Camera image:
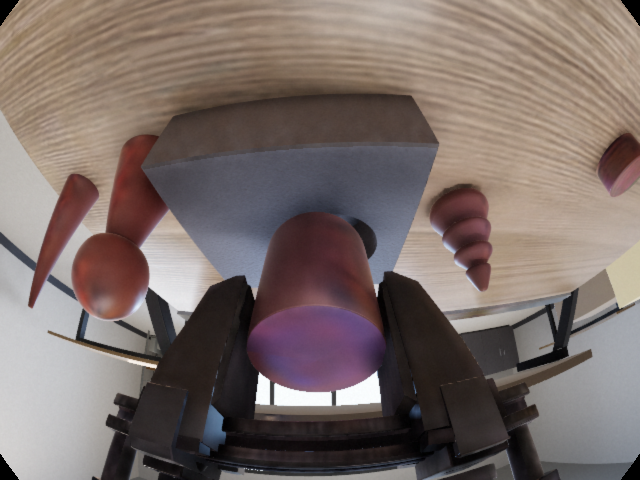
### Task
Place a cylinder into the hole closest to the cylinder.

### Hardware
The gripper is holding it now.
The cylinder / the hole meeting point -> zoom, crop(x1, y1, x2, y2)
crop(150, 90, 450, 390)
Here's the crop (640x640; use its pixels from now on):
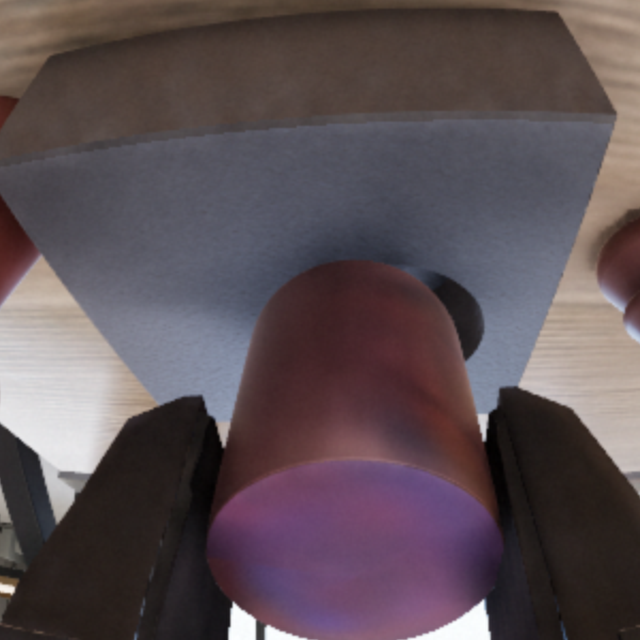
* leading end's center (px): [355, 367]
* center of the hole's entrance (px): [382, 338]
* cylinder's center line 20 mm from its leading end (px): [354, 453]
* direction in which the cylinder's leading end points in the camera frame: [0.00, -0.54, 0.84]
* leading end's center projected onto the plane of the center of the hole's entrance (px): [354, 309]

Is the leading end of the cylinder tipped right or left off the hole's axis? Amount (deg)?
0 deg

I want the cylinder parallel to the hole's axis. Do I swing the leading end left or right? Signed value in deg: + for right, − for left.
0

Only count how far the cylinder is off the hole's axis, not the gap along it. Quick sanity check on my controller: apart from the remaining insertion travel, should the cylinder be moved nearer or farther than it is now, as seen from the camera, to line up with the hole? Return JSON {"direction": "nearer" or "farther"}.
{"direction": "farther"}

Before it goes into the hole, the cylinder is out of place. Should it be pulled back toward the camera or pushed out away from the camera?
Pushed out

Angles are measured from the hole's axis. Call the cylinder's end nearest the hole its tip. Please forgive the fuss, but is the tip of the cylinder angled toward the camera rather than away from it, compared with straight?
No

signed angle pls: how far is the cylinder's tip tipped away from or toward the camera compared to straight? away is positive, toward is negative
+24°

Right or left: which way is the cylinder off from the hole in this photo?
It's off to the left.
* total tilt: 24 deg
